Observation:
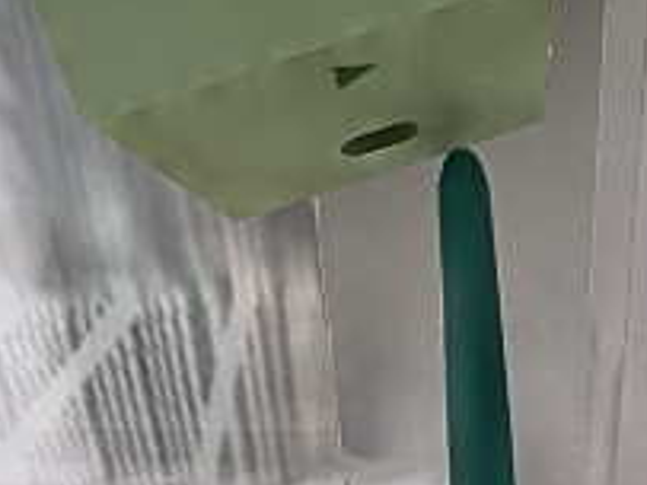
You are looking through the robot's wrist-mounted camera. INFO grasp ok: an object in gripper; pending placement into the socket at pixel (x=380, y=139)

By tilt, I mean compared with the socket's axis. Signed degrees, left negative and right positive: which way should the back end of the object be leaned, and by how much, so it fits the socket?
+14°

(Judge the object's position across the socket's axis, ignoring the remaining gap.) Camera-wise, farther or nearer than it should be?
Farther

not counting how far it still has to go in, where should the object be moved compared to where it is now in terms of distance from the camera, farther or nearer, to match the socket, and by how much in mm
nearer, 4 mm

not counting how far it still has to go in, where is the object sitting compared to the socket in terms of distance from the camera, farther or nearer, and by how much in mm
farther, 4 mm

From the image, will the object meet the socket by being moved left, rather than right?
Yes
